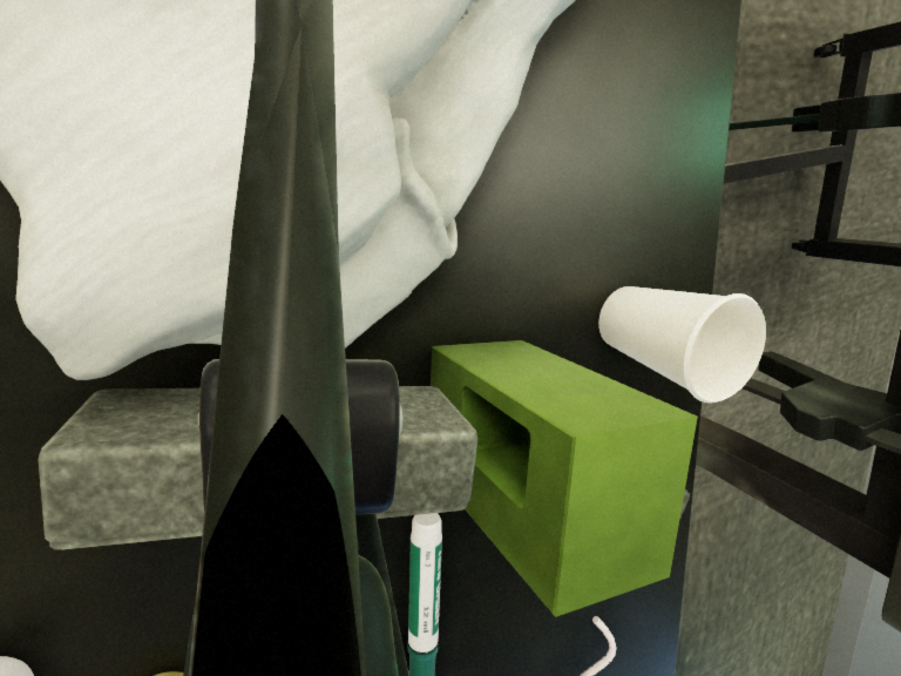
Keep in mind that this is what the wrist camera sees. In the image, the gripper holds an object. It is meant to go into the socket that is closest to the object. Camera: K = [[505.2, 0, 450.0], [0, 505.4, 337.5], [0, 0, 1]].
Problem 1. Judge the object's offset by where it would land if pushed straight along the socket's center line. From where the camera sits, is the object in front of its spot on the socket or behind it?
behind

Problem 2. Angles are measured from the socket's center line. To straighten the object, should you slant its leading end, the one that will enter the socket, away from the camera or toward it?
away

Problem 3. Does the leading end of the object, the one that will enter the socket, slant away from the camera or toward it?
toward

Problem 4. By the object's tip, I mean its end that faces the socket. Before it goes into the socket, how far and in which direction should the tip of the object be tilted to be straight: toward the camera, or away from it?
4° away from the camera

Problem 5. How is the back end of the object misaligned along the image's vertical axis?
Tilted up

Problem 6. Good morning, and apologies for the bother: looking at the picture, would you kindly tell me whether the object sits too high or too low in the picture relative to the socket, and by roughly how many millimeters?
Too high, by 2 mm

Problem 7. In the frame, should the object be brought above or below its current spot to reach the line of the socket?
Below

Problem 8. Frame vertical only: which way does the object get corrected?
Toward the bottom
